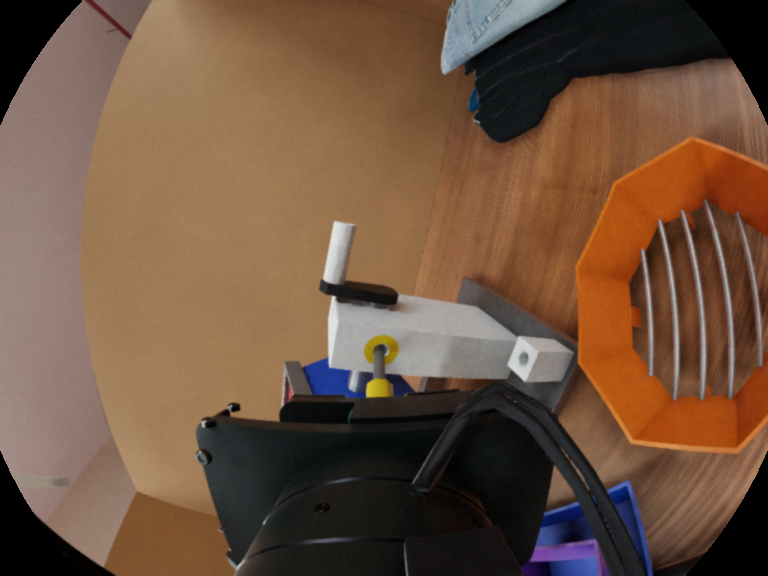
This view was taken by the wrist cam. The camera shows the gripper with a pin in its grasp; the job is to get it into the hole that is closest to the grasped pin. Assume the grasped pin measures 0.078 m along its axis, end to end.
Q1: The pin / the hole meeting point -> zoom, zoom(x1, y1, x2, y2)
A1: zoom(330, 310, 430, 410)
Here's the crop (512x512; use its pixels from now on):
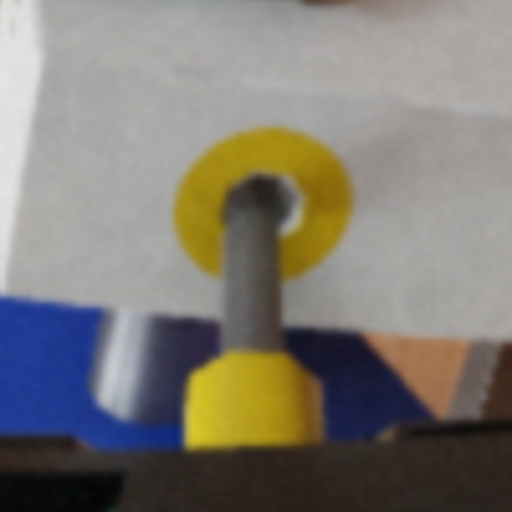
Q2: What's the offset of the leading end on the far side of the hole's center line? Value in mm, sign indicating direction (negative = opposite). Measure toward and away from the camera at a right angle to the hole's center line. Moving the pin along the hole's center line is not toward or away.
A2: -1
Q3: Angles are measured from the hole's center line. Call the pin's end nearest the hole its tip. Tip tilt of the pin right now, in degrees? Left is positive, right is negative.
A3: -12°
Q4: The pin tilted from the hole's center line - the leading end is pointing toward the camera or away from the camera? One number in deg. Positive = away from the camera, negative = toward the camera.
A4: -6
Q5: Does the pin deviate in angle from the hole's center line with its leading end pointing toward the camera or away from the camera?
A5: toward
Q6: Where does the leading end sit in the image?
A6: (251, 214)
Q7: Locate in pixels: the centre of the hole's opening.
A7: (263, 209)
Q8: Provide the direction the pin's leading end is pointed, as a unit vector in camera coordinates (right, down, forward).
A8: [-0.02, -0.44, 0.90]
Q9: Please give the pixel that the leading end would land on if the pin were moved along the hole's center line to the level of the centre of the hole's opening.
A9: (249, 210)
